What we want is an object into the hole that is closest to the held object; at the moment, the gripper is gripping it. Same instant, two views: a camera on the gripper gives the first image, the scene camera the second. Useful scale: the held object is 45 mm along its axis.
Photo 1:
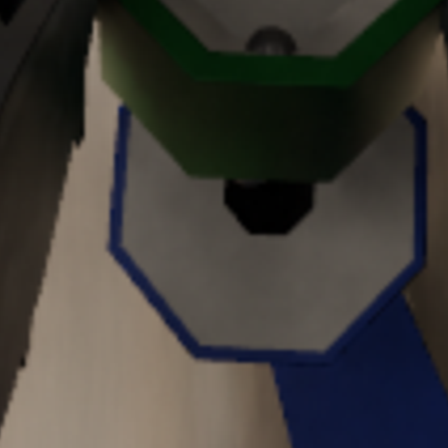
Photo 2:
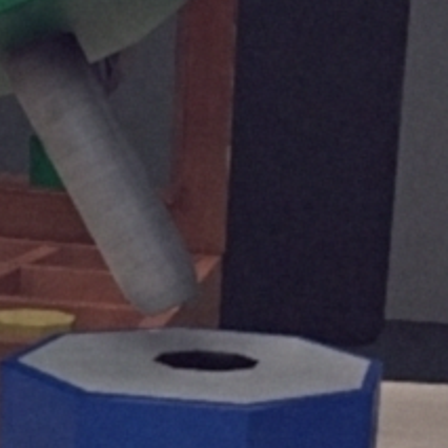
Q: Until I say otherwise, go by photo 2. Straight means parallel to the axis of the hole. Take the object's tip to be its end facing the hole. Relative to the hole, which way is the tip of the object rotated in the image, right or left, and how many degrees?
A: Right, 29 degrees
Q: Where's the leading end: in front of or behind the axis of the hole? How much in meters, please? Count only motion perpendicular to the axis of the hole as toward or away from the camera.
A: in front, 0.0017 m
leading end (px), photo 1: (249,160)
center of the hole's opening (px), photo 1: (270,185)
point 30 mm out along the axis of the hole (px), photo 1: (269,223)
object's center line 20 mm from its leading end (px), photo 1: (259,68)
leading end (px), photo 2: (174,307)
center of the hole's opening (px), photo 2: (207,360)
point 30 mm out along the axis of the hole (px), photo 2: (222,69)
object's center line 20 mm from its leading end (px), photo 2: (78,125)
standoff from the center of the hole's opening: 0.0058 m
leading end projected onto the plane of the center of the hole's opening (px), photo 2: (172,362)
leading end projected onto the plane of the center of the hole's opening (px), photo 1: (250,155)
